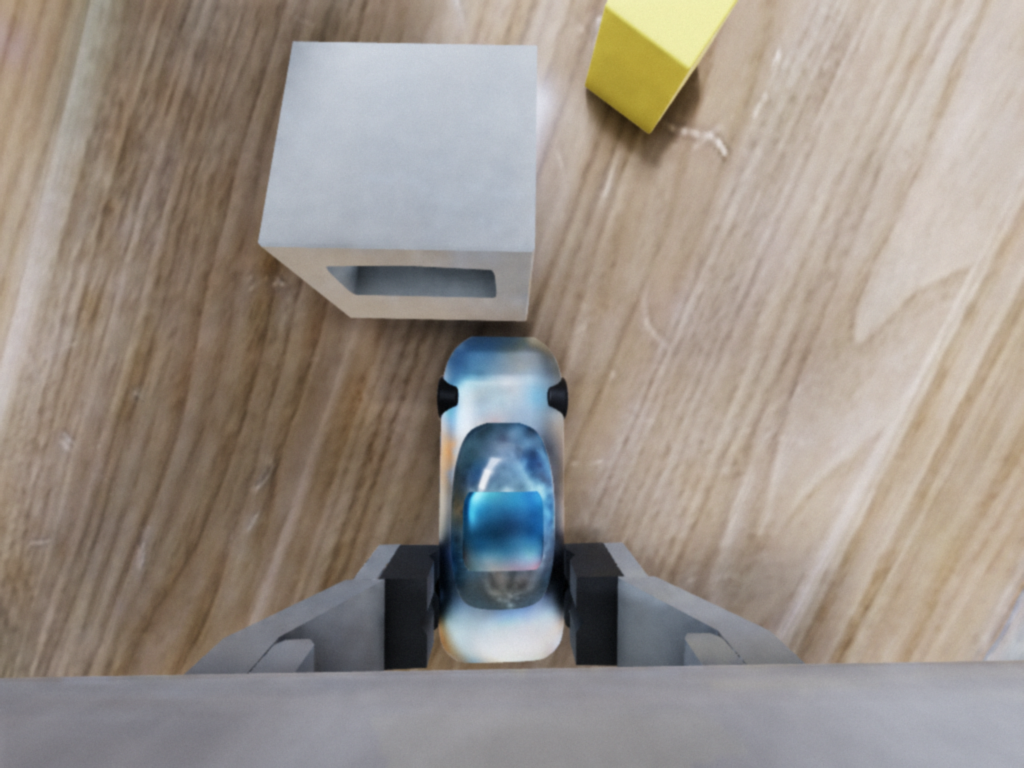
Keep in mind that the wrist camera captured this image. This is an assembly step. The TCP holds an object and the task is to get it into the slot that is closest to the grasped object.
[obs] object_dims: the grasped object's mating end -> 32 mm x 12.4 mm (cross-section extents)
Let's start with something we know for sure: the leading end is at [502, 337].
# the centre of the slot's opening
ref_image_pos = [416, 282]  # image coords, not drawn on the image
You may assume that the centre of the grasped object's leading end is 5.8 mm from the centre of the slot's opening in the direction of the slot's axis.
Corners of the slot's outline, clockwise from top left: [320, 264], [494, 267], [497, 298], [353, 295]
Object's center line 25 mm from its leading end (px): [502, 435]
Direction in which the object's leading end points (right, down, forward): [0.00, -1.00, 0.05]
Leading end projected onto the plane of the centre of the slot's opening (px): [503, 315]
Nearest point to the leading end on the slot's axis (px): [414, 308]
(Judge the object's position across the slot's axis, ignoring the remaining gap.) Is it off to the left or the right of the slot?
right
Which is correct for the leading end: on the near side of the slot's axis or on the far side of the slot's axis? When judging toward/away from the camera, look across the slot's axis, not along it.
Far side
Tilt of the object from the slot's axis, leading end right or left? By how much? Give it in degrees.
2 degrees left
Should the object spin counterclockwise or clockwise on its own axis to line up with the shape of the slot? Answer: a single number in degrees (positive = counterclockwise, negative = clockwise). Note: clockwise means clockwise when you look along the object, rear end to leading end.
3
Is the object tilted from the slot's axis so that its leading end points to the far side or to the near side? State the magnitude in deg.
7 degrees to the near side
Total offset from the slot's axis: 2.48 cm
